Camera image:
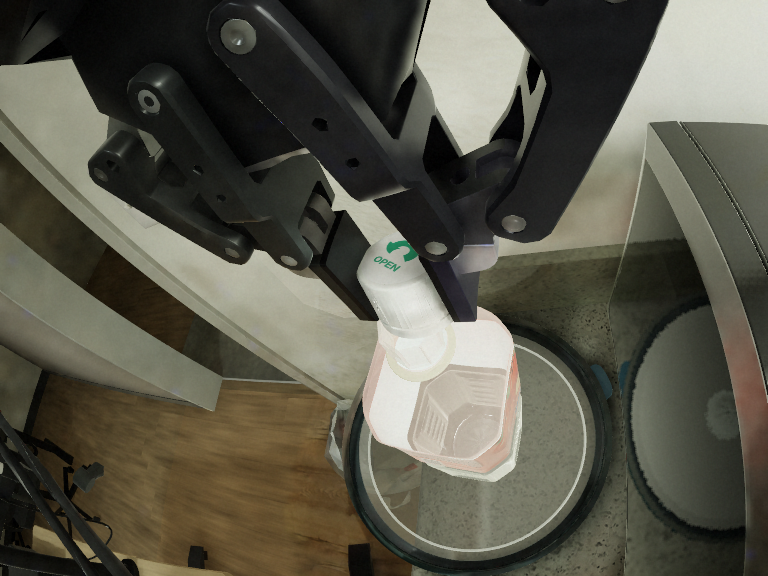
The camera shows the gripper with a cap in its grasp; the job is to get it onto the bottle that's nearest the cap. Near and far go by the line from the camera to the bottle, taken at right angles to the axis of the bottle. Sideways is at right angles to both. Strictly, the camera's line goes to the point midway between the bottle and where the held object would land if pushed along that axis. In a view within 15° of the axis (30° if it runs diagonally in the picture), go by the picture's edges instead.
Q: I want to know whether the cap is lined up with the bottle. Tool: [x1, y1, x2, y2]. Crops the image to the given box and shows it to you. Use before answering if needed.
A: [320, 210, 510, 400]
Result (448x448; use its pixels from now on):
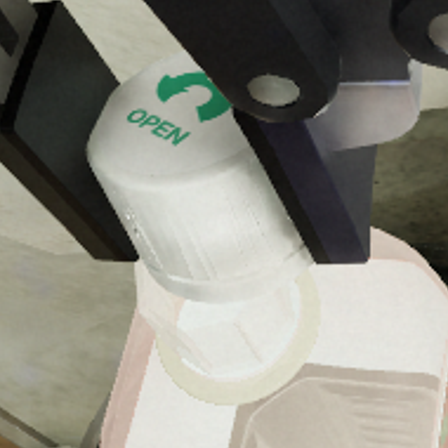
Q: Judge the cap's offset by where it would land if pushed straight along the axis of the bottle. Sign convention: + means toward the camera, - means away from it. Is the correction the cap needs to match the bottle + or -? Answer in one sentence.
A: The correction is -.
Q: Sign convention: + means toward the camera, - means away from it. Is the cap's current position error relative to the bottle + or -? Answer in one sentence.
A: The error is +.
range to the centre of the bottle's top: 14.6 cm
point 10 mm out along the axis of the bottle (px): (183, 241)
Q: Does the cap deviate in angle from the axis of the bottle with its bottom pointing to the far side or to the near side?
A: near side
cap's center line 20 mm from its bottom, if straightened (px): (202, 147)
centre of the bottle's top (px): (201, 270)
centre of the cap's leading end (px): (241, 222)
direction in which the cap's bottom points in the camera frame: [0.34, 0.70, 0.63]
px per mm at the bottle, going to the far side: 5.0
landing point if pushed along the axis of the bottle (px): (264, 267)
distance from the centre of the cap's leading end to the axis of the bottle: 11.0 mm
